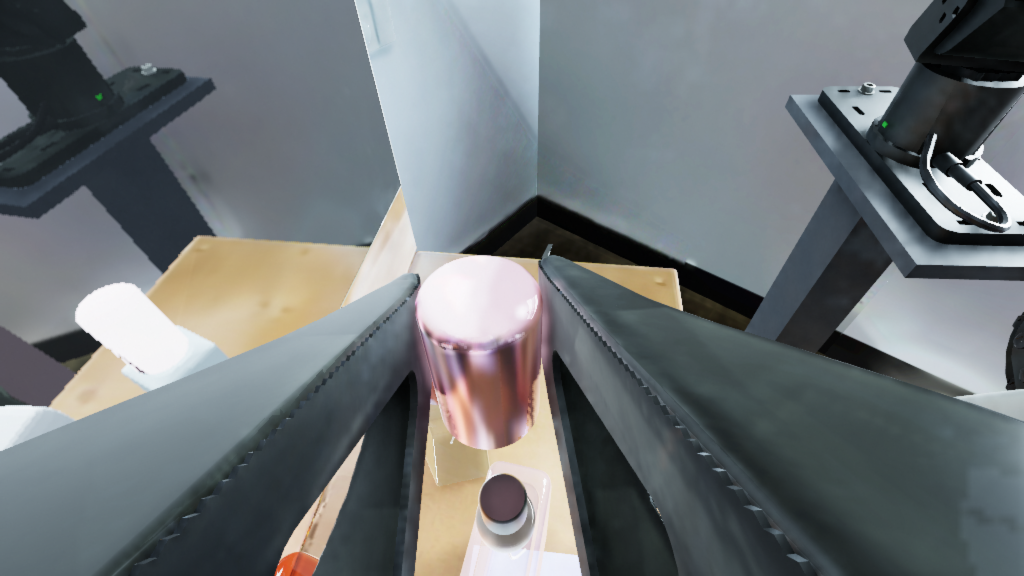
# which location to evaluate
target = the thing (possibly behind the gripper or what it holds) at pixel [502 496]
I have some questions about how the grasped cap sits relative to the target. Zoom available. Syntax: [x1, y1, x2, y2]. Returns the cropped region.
[290, 196, 670, 576]
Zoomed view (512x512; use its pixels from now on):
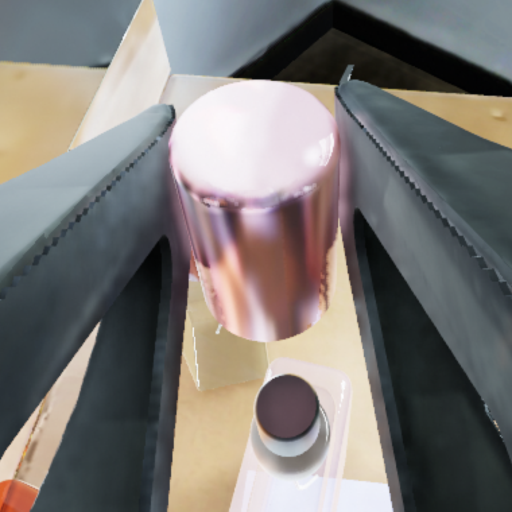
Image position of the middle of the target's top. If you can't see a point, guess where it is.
[286, 405]
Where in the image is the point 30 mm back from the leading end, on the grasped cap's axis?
[253, 133]
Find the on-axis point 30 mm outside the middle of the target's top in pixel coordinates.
[277, 334]
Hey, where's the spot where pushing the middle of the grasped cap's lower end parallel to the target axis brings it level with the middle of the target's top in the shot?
[280, 363]
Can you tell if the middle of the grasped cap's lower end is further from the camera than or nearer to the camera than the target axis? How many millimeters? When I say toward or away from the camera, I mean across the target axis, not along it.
Further, 7.3 mm
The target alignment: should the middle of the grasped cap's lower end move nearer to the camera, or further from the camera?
Nearer
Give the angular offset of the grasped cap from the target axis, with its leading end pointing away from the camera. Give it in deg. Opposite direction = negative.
-3.5
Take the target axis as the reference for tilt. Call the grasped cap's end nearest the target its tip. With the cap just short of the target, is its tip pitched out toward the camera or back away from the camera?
Out toward the camera
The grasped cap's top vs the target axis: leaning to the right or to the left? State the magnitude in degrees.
Right, 0.5°
